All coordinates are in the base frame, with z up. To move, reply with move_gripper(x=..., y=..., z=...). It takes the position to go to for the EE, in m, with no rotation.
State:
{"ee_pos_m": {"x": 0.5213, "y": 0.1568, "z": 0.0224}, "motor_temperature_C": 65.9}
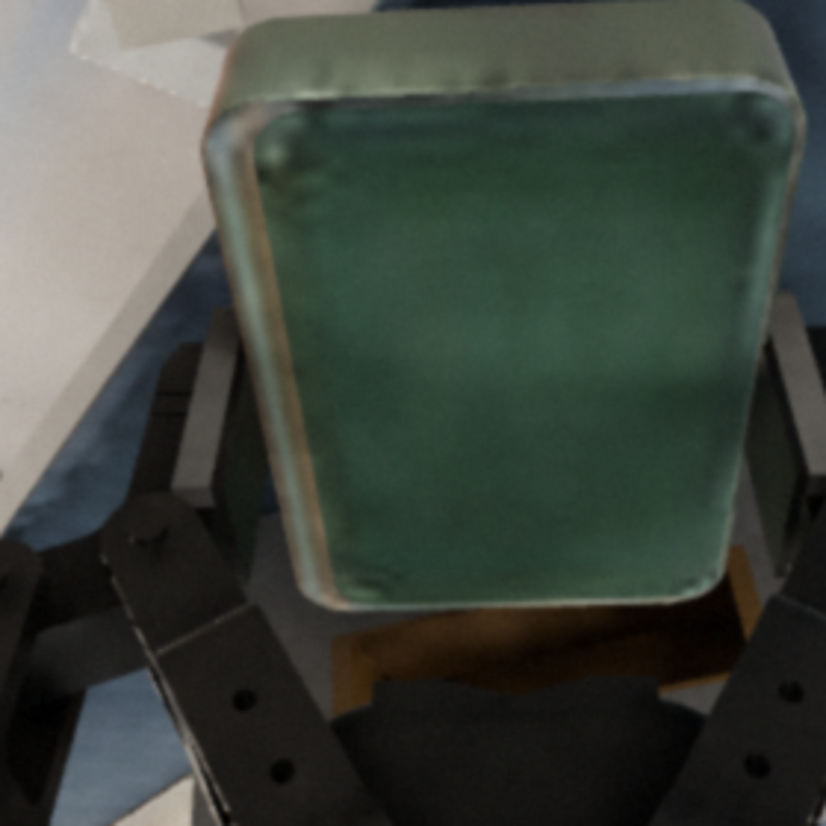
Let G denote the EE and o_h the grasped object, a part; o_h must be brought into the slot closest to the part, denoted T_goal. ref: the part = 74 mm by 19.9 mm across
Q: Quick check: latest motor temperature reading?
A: 65.9 C
